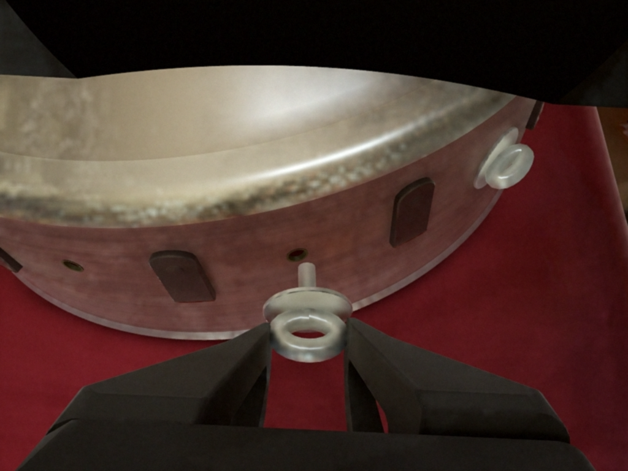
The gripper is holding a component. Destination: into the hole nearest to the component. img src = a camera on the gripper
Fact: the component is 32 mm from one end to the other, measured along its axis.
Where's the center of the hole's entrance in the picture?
[297, 255]
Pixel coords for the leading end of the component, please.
[306, 267]
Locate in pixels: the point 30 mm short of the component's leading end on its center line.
[309, 355]
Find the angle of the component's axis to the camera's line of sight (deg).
57°
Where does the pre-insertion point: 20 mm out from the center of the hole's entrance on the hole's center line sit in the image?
[311, 305]
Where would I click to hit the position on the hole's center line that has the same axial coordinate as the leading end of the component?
[304, 280]
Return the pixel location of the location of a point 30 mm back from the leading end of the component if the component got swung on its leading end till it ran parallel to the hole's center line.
[332, 353]
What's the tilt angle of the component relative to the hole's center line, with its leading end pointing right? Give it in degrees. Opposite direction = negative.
12
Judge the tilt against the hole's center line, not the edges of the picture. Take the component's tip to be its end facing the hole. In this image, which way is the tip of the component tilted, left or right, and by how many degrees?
Right, 12 degrees
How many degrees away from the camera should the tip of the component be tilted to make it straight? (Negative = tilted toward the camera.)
-3°
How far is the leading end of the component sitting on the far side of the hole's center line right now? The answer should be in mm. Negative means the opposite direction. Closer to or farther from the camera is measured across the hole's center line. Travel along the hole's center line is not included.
-8
